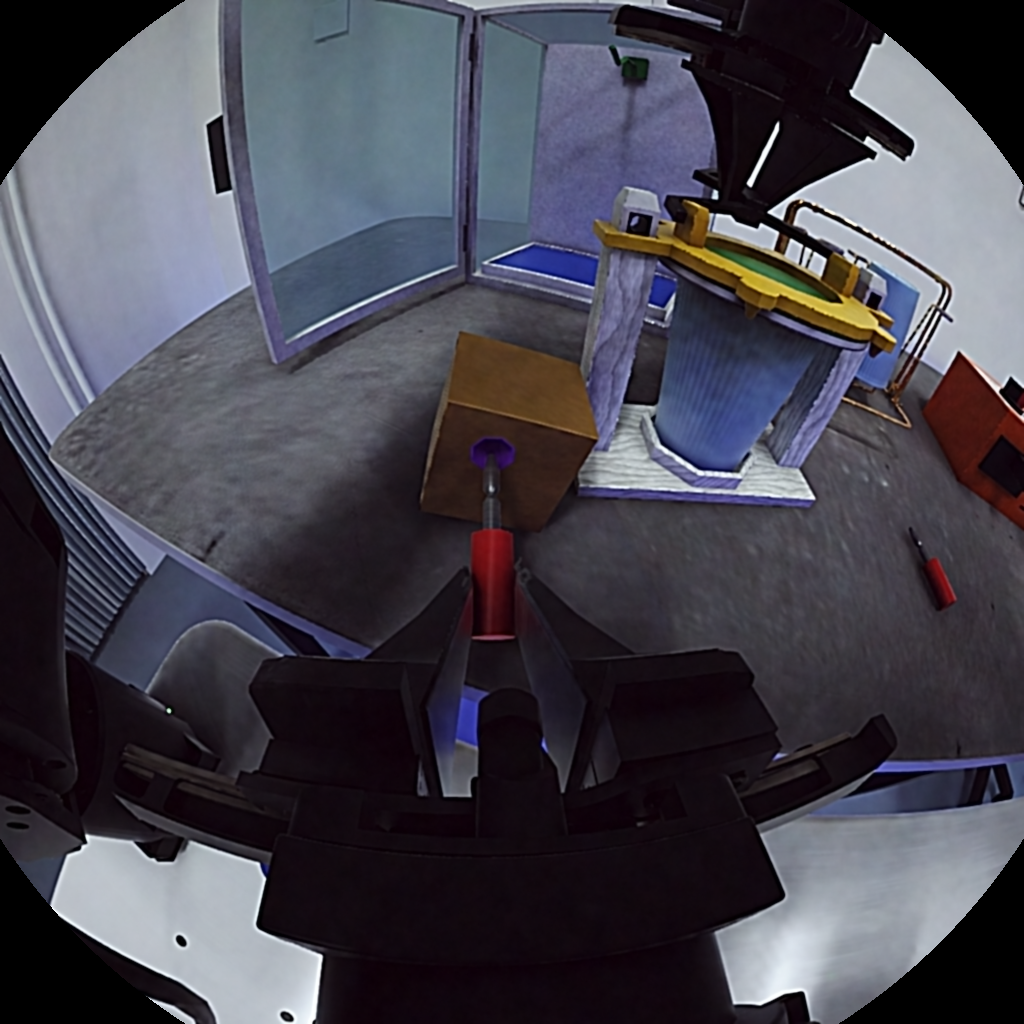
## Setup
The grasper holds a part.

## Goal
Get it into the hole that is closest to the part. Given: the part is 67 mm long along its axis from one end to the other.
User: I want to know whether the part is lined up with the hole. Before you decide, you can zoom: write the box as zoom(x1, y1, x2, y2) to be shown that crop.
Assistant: zoom(400, 380, 610, 590)
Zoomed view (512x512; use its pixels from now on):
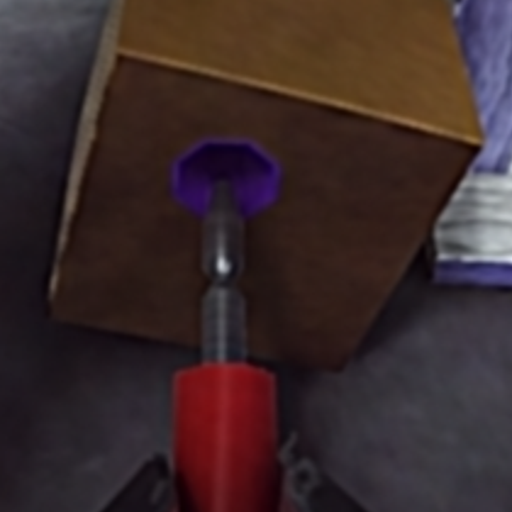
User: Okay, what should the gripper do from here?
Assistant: Swing the part's rear end 16° to the near side, pivoting on its leading end. Shift the part 1.8 mm to the far side. Then guide it straight in.
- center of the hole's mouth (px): (225, 181)
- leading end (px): (222, 182)
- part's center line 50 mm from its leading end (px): (225, 503)
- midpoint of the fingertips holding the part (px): (225, 490)
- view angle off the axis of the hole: 43°
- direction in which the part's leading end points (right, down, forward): [-0.03, -0.92, 0.39]
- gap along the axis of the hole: 2.4 mm
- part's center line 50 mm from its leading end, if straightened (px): (218, 462)
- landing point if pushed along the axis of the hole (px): (223, 172)
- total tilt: 16°
